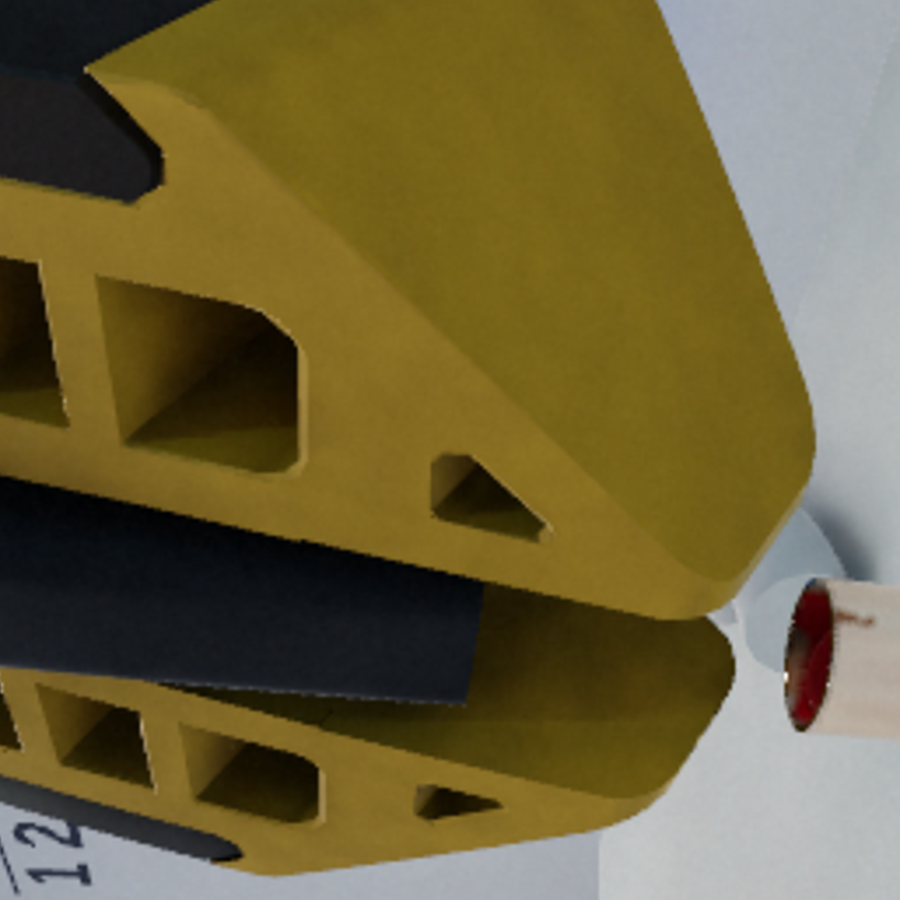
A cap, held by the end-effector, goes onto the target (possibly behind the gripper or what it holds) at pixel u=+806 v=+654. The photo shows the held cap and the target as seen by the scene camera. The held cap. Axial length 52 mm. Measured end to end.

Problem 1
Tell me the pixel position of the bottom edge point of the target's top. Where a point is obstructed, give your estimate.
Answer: x=797, y=733
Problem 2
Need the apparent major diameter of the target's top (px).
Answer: 157
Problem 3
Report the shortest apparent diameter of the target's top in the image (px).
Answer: 47
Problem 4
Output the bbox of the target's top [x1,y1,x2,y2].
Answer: [782, 577, 833, 733]
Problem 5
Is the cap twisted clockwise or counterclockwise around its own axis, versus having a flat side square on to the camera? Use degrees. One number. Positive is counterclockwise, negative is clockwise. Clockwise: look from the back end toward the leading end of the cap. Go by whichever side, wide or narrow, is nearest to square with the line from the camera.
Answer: +36
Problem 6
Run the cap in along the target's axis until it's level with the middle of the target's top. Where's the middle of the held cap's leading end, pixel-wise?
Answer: x=788, y=592
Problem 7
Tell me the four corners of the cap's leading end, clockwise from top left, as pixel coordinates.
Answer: x=491, y=381, x=485, y=589, x=462, y=723, x=469, y=530
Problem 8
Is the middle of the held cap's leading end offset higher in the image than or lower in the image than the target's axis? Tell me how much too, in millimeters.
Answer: 3.6 mm higher
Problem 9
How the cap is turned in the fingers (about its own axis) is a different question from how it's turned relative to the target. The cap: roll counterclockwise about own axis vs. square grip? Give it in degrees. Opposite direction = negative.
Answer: -4
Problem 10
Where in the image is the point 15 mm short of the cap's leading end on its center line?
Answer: x=227, y=537
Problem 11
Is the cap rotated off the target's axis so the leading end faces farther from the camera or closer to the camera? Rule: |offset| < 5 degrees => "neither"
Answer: neither
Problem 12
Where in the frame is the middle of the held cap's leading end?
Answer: x=476, y=555
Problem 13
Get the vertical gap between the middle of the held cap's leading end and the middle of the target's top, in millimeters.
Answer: 19.4
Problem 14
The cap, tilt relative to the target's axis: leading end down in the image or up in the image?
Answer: up
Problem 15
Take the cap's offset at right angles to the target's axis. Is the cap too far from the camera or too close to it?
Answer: Too far from the camera, by 5.2 mm.
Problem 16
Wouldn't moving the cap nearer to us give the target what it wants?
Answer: Yes
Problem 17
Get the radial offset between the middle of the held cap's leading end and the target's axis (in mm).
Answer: 6.3
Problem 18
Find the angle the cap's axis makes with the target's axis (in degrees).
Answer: 3
